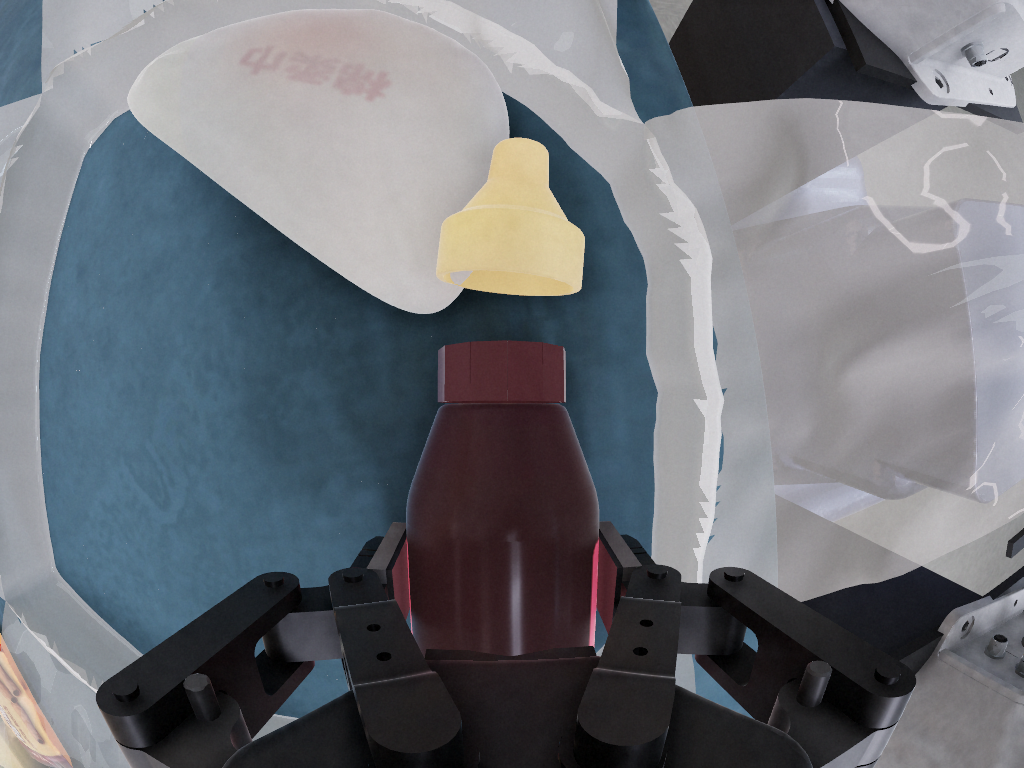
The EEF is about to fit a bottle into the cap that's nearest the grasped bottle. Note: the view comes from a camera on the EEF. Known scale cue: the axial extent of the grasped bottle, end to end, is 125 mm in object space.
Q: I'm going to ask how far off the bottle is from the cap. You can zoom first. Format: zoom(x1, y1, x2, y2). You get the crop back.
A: zoom(180, 148, 800, 768)
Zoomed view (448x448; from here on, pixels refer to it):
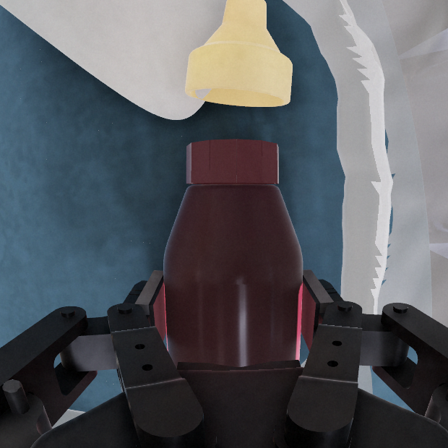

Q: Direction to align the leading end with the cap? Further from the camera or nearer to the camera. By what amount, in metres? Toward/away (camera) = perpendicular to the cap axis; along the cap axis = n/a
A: Can't tell exactly from this view: somewhere between 0.006 m nearer and 0.004 m further. A closer look or another angle would help.

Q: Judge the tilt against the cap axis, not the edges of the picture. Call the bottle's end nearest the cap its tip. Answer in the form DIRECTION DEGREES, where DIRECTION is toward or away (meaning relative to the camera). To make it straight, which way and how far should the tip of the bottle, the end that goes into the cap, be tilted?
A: toward 6

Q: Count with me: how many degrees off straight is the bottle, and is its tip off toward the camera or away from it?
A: 6 degrees, away from the camera.

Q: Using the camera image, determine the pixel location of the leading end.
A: (232, 146)

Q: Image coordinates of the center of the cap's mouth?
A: (237, 98)

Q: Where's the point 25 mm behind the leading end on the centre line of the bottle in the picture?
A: (232, 208)

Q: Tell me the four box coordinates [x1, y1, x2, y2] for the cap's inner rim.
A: [191, 88, 284, 106]

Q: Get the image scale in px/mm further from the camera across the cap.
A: 0.4

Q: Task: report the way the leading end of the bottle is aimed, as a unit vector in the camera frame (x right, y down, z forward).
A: [0.00, -1.00, 0.07]

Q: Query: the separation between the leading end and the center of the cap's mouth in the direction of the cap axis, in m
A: 0.020
